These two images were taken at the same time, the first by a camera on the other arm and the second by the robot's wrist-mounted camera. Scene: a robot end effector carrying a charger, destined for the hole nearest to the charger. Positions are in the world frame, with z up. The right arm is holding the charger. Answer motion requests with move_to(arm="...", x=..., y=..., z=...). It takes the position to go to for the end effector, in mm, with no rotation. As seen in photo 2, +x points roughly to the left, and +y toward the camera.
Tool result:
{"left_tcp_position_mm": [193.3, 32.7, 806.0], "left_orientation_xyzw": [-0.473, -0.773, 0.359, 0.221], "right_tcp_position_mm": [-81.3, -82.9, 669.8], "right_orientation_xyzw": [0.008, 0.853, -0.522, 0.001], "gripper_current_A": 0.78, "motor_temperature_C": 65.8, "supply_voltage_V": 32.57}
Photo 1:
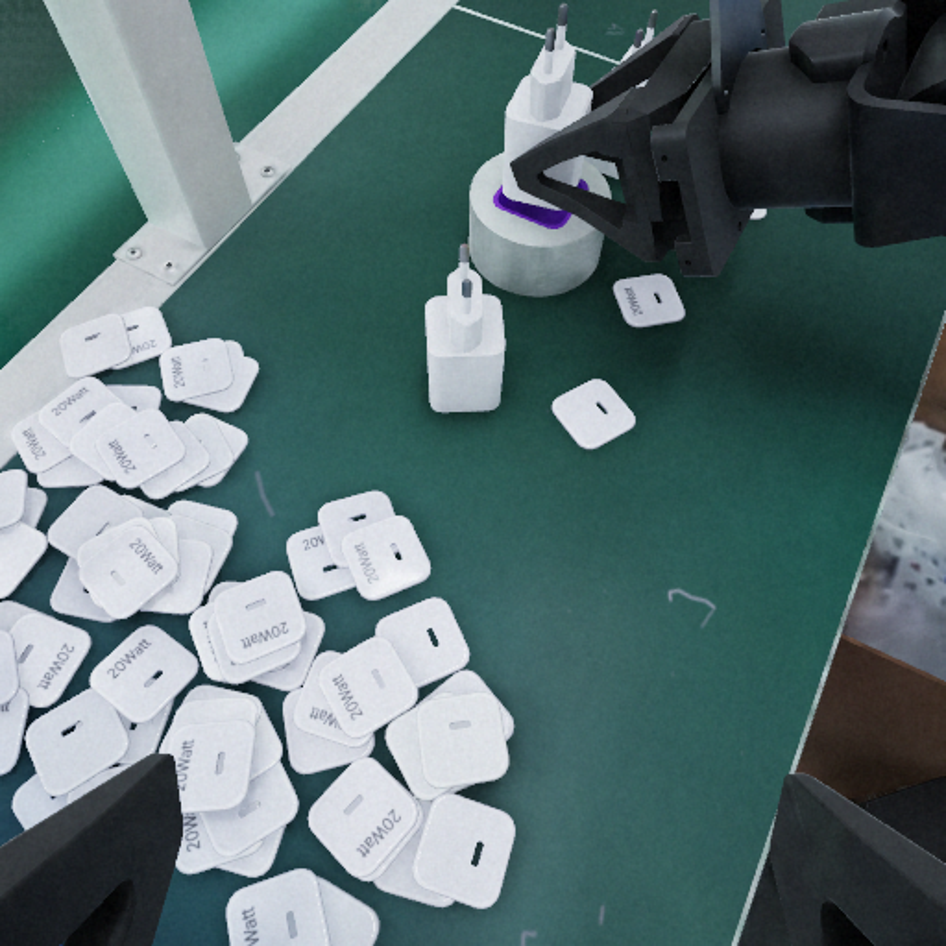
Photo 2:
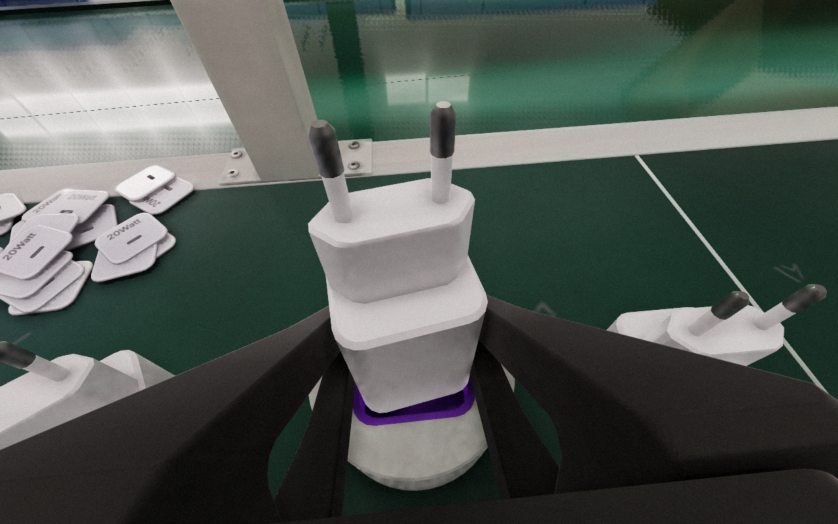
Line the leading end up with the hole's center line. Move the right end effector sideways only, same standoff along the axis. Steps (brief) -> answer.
Now at [-81.3, -82.9, 669.8]
Move by [-0.3, -0.2, 0.0]
x: -81.3 - 0.3 = -81.6
y: -82.9 - 0.2 = -83.1
z: 669.8 + 0.0 = 669.8
Answer: move_to(arm="right", x=-81.6, y=-83.1, z=669.8)
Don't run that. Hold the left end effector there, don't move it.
move_to(arm="left", x=193.3, y=32.7, z=806.0)
